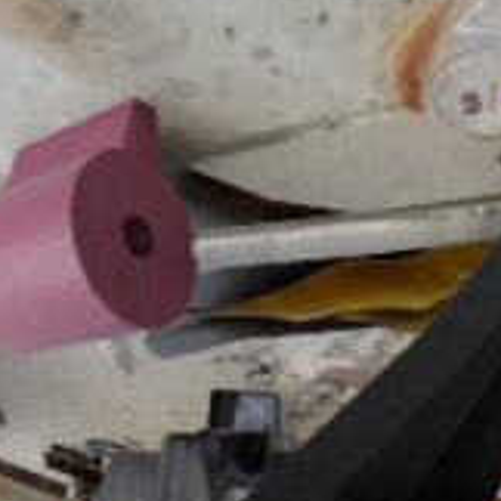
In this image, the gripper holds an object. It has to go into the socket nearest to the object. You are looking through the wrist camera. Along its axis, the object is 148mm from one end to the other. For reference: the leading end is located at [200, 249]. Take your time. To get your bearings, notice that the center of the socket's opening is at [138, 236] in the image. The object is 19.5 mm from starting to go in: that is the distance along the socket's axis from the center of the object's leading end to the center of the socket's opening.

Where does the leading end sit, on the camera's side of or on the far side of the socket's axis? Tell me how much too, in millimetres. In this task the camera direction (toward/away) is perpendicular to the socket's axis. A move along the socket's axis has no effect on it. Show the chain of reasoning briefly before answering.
Leading end at [200, 249], socket at [138, 236]
Gap along the axis ≈ 19.5 mm
Pushed straight in, it lands at [134, 268]
Its miss has a component of 13.1 px towards the camera
Scale that way ≈ 2.98 px/mm
Offset = 13.1 / 2.98 = 4.4 mm
Answer: 4.4 mm to the camera's side
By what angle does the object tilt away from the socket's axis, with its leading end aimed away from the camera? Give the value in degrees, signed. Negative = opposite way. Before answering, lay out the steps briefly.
If it were straight, the object would be seen about 52° from end-on
It's seen about 50° from end-on
Its back end leans 52 - 50 = 2° towards the camera, so its leading end points away from the camera
Answer: 2
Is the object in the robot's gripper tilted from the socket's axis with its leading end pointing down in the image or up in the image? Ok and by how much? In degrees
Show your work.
Leading end at [200, 249]
50 mm back along its center line: [423, 228]
If it were straight, that would be at [417, 184]
The difference has a component of 43.0 px down in the image
At about 5.71 px/mm, that's 43.0 / 5.71 = 7.5 mm
Its back end leans asin(7.5 / 50) = 9° that way, so its leading end points up in the image
Answer: 9° up
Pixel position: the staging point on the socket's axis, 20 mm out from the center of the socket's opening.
[205, 215]
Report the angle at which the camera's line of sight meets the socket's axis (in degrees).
48
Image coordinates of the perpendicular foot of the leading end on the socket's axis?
[203, 216]
